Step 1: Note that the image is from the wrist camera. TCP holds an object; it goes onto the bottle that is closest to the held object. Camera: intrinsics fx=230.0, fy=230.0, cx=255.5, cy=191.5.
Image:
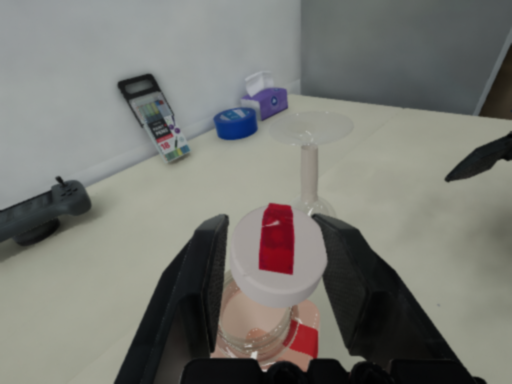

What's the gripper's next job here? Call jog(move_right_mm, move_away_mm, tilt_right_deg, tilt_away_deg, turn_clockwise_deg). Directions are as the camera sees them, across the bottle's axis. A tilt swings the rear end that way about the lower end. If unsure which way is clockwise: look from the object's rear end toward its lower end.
jog(-14.6, -8.7, -7, 14, 0)

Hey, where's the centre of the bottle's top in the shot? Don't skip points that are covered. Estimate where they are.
[249, 296]

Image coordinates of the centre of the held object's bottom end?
[276, 257]

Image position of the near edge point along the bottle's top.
[256, 342]

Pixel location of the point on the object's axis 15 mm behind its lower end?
[279, 241]

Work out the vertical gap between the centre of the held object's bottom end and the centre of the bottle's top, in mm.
10.2 mm

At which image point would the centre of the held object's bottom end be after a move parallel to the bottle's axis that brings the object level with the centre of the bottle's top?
[278, 271]
